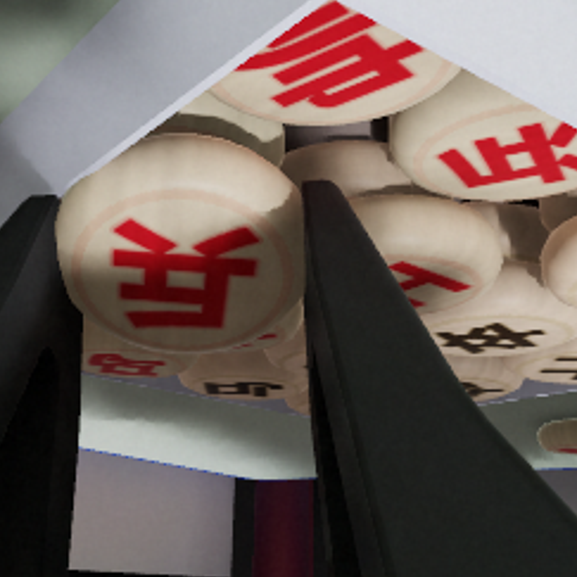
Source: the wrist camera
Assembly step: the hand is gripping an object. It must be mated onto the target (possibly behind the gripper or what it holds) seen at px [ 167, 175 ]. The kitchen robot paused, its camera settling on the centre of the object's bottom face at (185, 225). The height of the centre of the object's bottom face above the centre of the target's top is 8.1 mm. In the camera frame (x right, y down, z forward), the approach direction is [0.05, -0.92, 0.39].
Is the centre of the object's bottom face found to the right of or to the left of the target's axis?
right
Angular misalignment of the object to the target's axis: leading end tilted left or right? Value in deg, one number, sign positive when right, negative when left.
1
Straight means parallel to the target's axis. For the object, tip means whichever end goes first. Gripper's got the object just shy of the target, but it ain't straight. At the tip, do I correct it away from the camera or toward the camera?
Toward
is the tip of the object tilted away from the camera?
yes
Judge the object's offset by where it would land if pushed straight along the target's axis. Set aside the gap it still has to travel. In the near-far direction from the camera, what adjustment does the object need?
Move it farther from the camera.
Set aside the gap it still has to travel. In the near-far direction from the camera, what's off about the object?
It's too near the camera.
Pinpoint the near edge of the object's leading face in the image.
(193, 125)
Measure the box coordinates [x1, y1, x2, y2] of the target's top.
[59, 119, 275, 218]
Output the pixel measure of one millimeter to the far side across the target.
3.9
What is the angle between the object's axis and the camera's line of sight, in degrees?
40
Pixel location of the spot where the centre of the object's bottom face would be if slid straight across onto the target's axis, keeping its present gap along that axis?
(163, 240)
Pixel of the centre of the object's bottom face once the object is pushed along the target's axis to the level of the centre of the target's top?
(188, 157)
